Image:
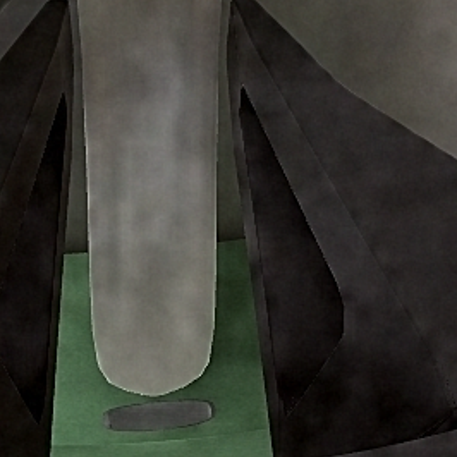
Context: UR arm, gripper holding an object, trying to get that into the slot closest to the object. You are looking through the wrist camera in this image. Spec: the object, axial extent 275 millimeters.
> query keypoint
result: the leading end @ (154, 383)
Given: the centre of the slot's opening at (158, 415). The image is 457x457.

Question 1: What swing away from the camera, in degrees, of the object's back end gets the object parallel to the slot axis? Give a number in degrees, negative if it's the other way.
1

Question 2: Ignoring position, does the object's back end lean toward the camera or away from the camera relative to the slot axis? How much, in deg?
toward, 1 degree

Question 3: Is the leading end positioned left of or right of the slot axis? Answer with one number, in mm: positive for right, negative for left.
0

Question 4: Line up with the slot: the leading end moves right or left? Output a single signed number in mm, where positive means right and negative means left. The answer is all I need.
0

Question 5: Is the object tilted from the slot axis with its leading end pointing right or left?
left

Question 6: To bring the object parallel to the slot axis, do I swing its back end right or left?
left

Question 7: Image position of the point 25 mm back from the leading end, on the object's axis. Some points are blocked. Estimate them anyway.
(153, 328)

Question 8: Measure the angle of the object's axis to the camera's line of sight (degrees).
31 degrees

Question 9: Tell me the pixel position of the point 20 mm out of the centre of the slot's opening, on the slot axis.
(154, 378)

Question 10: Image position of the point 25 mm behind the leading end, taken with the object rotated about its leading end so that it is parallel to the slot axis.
(147, 327)

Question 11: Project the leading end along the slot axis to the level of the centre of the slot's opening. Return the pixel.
(158, 416)
